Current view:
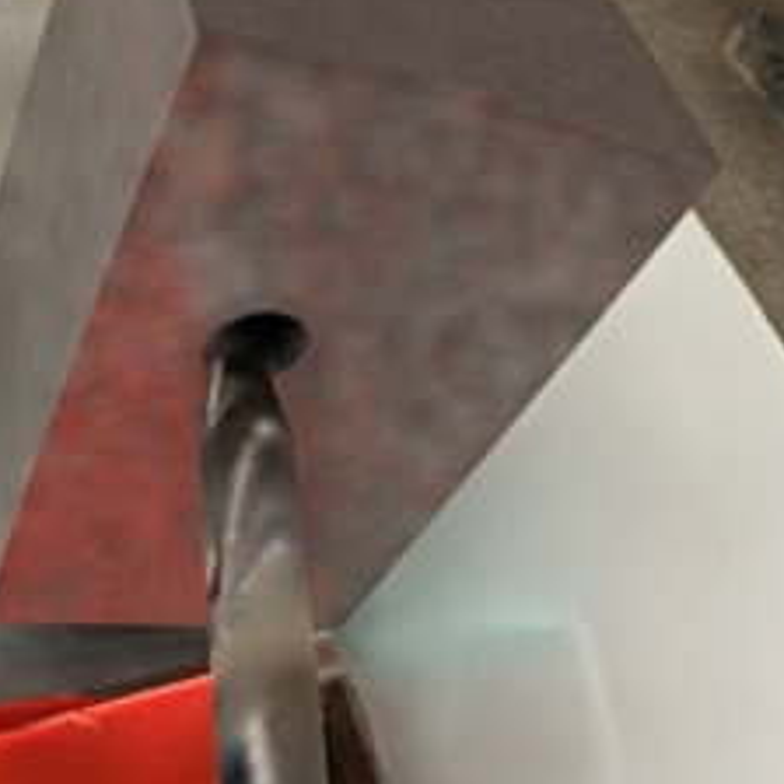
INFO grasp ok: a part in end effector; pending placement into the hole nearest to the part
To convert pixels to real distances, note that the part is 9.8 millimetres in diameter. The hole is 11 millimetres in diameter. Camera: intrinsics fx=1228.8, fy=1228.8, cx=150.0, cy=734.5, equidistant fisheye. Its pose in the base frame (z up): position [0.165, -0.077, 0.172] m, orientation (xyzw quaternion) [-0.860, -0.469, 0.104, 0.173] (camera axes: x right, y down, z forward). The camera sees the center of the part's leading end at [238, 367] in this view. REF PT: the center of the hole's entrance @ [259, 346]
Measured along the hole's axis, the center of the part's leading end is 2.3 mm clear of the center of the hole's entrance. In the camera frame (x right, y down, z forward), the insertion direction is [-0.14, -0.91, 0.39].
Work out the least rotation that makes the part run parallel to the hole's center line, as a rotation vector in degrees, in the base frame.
[-1, -2, 6]
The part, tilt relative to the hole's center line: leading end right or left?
Right
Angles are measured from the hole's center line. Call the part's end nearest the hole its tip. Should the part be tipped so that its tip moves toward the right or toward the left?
Its tip should move toward the left.
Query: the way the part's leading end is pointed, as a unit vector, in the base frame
[-0.86, 0.51, 0.04]
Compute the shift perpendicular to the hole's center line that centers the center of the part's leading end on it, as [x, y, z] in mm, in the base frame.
[1.1, 2.5, 0.5]
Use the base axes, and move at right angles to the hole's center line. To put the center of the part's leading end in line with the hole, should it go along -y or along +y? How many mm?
+y, 2.5 mm
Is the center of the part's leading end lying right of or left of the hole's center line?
Left
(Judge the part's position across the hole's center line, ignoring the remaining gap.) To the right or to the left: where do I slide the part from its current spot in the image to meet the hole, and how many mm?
To the right, 2.8 mm
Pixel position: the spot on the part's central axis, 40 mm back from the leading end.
[267, 710]
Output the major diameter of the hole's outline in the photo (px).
101 px
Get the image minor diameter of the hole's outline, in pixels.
64 px
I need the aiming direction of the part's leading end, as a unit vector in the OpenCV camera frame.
[-0.03, -0.93, 0.36]
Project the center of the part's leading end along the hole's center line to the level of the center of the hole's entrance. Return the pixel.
[234, 351]
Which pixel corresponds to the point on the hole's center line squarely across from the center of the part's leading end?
[263, 362]
